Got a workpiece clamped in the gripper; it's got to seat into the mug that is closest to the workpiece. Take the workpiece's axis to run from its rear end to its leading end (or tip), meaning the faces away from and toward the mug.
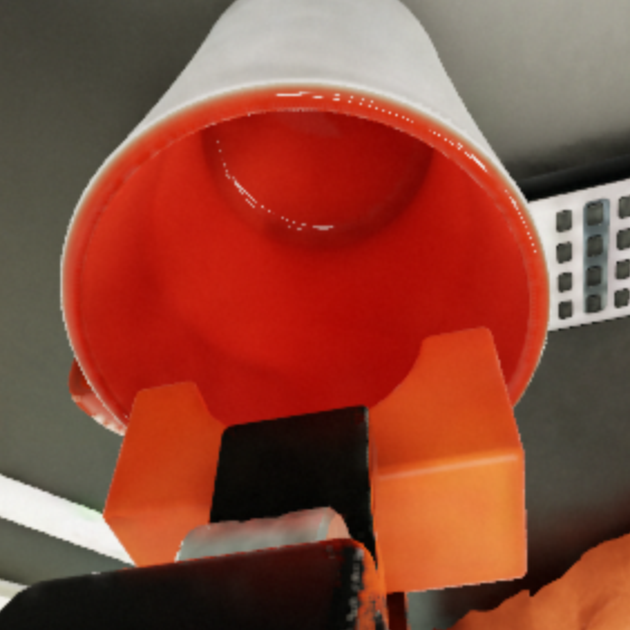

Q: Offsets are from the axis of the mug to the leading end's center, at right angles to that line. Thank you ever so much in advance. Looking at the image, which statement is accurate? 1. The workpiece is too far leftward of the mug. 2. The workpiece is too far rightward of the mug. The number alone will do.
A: 2
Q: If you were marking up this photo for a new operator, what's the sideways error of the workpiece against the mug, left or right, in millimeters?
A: Right, 4 mm
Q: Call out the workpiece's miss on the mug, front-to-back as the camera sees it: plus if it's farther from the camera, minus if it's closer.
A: +6 mm
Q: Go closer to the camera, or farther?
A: Closer.
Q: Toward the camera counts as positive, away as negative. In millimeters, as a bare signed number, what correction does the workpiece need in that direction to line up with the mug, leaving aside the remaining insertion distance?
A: 6
